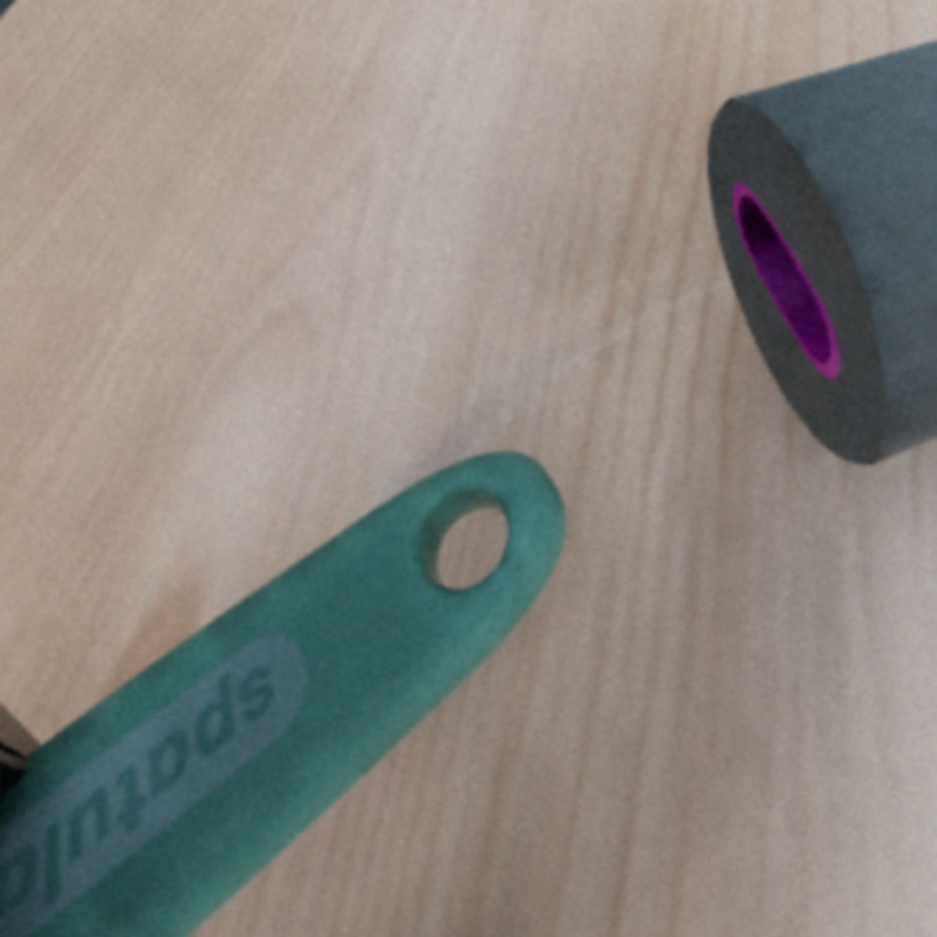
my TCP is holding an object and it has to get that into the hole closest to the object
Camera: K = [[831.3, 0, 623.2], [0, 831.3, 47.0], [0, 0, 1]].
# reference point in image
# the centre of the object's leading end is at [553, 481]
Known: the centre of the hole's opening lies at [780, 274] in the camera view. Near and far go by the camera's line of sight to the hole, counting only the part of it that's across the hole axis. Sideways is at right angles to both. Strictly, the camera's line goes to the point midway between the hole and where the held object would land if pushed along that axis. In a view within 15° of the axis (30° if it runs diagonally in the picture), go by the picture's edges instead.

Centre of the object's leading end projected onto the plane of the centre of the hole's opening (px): [808, 383]

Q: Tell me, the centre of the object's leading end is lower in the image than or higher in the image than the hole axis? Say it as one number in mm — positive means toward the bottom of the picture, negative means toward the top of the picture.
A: 10.0
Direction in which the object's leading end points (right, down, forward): [0.80, -0.49, 0.35]

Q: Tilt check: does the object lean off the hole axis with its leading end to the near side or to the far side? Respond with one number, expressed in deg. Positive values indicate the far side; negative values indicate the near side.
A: 1.0
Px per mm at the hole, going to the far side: 3.5
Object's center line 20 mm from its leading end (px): [346, 648]
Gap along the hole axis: 25.5 mm
